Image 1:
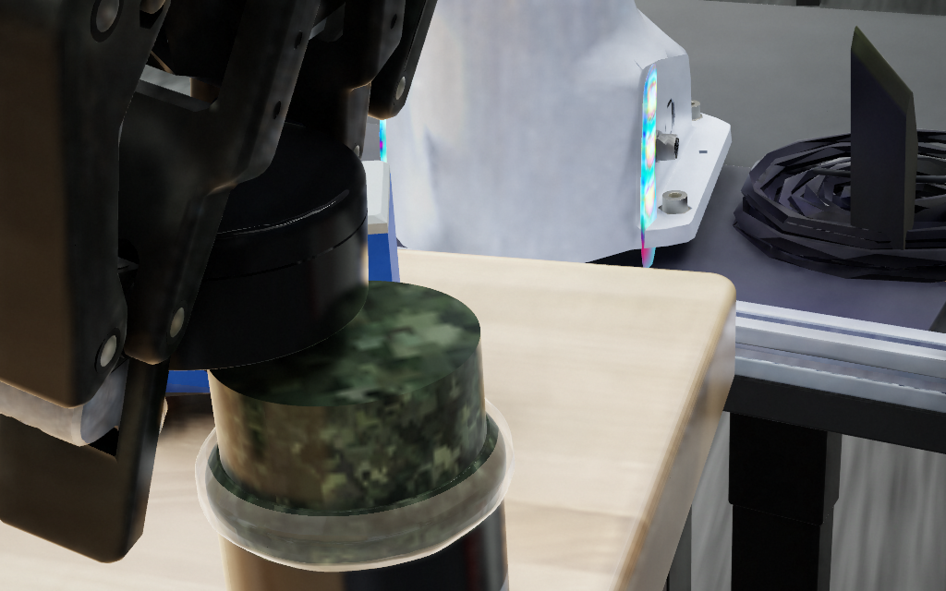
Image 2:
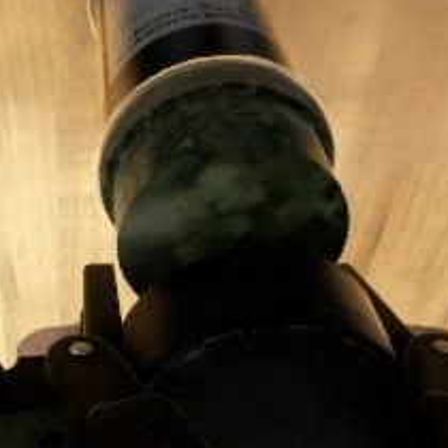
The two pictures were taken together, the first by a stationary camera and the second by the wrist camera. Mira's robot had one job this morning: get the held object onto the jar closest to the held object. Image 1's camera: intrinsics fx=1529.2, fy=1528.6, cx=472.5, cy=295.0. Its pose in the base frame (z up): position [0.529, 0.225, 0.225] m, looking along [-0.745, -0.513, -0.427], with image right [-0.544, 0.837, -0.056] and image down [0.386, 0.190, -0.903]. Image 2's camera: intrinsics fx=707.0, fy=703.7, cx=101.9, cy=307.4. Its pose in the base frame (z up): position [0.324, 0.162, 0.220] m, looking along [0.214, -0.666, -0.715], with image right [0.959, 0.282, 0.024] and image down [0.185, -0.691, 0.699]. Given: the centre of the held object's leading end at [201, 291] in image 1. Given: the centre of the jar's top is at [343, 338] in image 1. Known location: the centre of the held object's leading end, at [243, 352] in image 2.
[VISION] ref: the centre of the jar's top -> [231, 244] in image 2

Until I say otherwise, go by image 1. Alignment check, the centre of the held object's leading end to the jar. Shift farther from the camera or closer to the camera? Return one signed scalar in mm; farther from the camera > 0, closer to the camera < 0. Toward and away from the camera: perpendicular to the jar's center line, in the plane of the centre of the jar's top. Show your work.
Image 1: leading end at [201, 291], jar at [343, 338]
Image 2: leading end at [243, 352], jar at [231, 244]
Let g be the gap along the axis, d the offset away from image 1's camera, and s the offset to the right in image 1
s ≈ -20.0 mm
In image 1 it looks 9.2 mm out along the axis: 0.9 g + 0.45 d + 0.02 s = 9.2
In image 2 it looks -2.7 mm across the axis (right is positive): -0.99 d - 0.15 s = -2.7
Solving: g = 7.8 mm, d = 5.8 mm
Final answer: -5.8
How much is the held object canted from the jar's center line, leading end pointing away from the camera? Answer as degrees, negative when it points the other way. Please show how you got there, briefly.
Leading end at [201, 291]
10 mm back along its center line: [198, 230]
If it were straight, that would be at [192, 230]
The difference has a component of 0.6 px closer to the camera
At about 2.55 px/mm, that's 0.6 / 2.55 = 0.2 mm
Its rear end leans asin(0.2 / 10) = 1° that way, so its leading end points farther from the camera
Final answer: 1
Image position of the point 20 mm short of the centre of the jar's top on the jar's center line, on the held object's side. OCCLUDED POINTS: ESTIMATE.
[330, 215]
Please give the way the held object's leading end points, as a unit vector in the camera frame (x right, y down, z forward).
[-0.02, 0.90, 0.44]
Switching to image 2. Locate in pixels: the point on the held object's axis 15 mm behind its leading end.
[257, 411]
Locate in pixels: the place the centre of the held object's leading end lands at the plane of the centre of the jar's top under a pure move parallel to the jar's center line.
[236, 323]
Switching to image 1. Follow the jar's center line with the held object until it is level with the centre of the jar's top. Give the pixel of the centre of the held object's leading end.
[208, 338]
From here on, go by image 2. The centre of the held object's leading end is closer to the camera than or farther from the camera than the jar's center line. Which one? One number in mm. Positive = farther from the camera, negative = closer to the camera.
20.7
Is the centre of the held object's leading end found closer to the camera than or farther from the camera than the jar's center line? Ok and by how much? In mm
Farther, 20.7 mm
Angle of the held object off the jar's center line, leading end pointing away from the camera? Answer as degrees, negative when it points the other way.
4
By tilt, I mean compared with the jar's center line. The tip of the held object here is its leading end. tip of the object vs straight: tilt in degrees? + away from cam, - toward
+4°
